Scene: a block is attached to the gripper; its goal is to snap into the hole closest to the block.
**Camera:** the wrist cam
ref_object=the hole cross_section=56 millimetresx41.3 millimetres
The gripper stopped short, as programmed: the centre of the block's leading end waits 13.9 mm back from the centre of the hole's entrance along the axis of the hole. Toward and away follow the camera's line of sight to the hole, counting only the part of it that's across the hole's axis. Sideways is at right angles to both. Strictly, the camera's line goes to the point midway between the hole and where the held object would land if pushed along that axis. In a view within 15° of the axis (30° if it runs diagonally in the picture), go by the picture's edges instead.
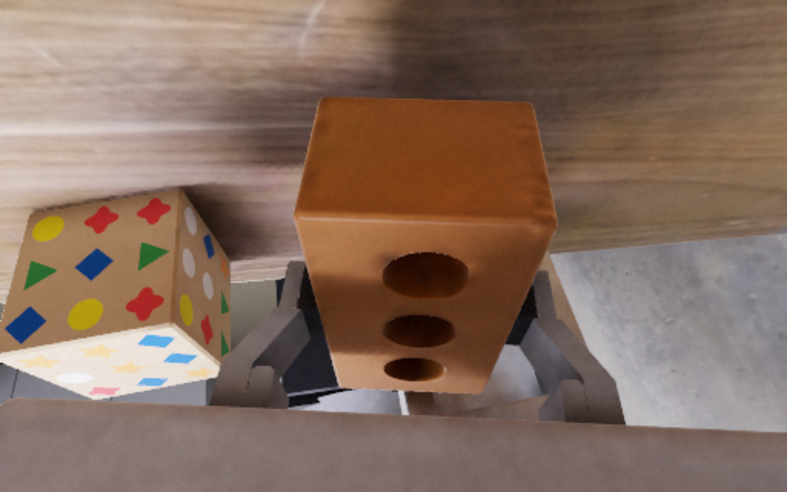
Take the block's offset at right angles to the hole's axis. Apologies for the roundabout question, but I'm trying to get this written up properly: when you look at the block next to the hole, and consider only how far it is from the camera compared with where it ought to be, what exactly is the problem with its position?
It's too close to the camera
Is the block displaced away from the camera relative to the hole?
No
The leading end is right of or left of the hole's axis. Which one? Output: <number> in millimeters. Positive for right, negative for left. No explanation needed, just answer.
-31
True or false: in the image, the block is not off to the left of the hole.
False
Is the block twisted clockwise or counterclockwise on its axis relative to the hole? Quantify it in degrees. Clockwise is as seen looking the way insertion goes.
Clockwise, 13°
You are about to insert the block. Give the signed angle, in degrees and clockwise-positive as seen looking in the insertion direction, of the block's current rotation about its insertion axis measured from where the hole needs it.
+13°
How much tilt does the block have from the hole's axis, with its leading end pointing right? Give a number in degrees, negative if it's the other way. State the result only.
2
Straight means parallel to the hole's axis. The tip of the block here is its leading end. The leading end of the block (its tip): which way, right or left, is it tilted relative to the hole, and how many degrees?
Right, 2°
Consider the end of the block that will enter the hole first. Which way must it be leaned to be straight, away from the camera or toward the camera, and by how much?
Away from the camera, 5°
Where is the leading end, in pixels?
(411, 343)
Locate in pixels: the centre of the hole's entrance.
(491, 352)
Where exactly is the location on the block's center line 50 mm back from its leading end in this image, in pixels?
(416, 273)
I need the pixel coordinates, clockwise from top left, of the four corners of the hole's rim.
(415, 317), (539, 296), (574, 389), (437, 415)
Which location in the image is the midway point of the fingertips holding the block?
(416, 272)
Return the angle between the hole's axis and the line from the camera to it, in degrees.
22°
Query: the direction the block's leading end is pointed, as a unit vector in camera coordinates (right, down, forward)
[0.00, 0.59, 0.81]
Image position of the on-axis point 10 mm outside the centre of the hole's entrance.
(496, 343)
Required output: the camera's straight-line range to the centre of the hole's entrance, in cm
20.4 cm
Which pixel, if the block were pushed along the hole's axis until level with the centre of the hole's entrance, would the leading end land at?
(410, 354)
